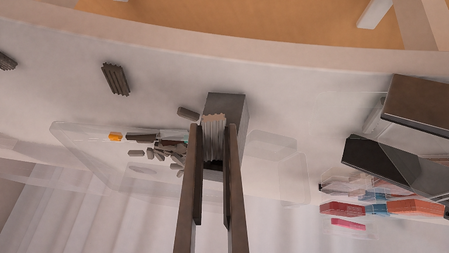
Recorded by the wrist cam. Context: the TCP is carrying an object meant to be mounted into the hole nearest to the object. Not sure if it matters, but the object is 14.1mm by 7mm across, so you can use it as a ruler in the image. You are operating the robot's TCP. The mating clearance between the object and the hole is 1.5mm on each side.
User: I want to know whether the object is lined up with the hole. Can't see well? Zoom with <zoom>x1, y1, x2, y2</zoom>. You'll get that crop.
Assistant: <zoom>160, 100, 260, 200</zoom>
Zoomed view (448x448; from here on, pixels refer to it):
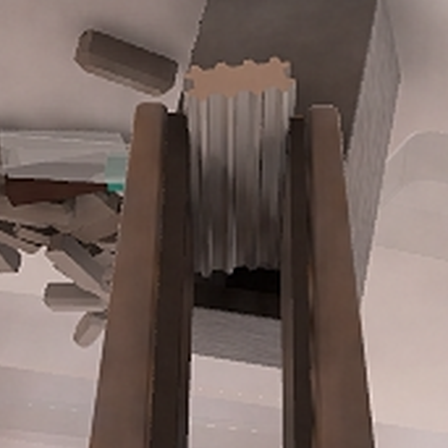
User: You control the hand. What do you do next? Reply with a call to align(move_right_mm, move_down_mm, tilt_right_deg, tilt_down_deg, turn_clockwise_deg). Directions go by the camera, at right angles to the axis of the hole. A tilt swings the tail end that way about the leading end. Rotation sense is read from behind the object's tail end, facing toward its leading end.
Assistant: align(0.2, -0.5, -12, 20, 25)
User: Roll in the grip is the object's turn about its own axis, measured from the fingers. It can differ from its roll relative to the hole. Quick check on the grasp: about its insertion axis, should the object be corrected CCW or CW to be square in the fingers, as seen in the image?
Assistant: CW
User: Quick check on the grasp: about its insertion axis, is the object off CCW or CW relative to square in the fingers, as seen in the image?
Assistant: CCW
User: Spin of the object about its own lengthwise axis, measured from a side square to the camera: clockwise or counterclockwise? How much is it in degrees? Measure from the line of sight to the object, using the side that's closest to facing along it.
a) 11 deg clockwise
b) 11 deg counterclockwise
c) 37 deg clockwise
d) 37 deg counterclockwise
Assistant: b
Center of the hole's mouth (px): [242, 257]
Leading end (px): [236, 254]
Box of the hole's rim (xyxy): [183, 221, 301, 296]
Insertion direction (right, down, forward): [0.18, 0.44, 0.88]
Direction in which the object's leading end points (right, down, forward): [-0.04, 0.72, 0.69]
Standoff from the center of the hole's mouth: 3 mm
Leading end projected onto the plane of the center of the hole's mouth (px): [241, 260]
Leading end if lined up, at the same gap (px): [238, 251]
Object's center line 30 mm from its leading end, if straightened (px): [183, 178]
